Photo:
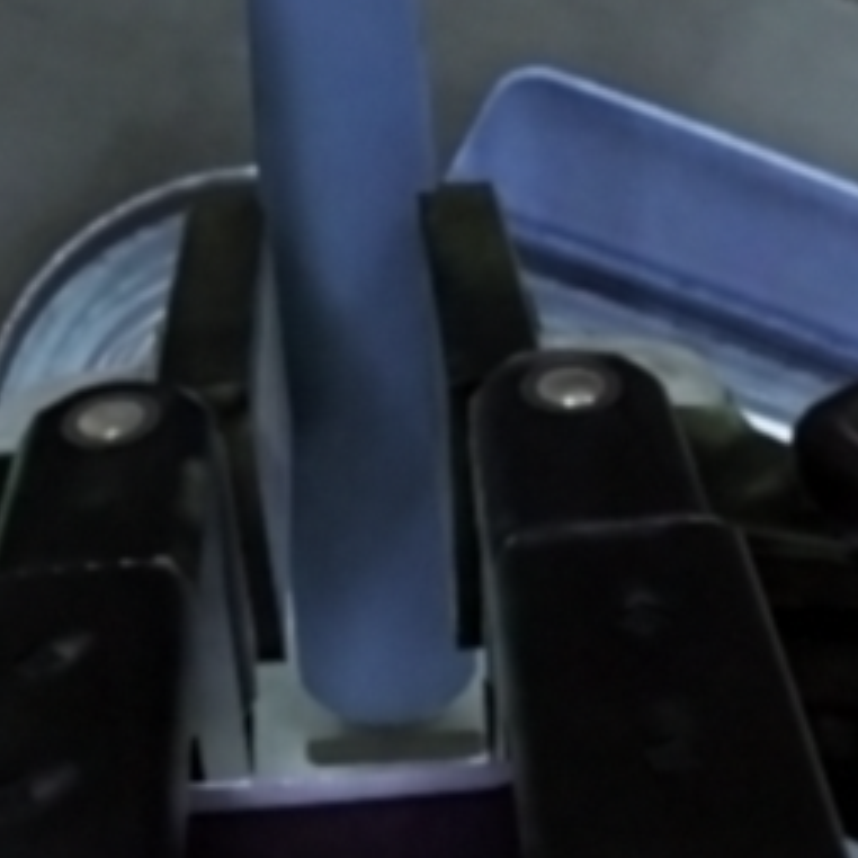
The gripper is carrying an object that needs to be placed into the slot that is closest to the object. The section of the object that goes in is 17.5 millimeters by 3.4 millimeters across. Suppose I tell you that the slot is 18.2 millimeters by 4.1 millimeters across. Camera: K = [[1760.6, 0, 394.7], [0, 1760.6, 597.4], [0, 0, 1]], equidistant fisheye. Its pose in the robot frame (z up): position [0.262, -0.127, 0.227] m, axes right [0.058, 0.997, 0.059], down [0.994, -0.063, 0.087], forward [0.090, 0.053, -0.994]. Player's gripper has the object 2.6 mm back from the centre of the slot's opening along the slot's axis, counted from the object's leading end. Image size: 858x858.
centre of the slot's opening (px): (395, 748)
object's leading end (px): (393, 718)
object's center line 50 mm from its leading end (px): (349, 268)
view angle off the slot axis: 46°
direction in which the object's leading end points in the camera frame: [0.07, 0.78, 0.62]
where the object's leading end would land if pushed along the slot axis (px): (393, 737)
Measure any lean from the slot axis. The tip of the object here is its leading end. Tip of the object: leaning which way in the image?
Right
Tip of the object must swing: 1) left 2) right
1
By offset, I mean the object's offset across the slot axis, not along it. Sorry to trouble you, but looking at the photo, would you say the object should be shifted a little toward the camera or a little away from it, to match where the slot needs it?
toward
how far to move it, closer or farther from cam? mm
closer, 1.6 mm
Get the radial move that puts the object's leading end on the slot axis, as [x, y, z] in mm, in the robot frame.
[0.9, 0.0, 1.3]
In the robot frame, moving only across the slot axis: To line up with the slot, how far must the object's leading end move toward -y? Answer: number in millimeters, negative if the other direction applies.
0.0
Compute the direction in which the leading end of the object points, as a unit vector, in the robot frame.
[0.84, 0.06, -0.54]
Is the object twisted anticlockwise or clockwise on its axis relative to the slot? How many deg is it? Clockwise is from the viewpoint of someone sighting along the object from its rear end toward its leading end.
clockwise, 1°
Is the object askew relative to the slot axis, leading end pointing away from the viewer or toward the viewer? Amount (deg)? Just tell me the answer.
toward, 1°
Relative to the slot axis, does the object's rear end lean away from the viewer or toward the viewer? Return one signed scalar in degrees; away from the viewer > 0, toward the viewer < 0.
1
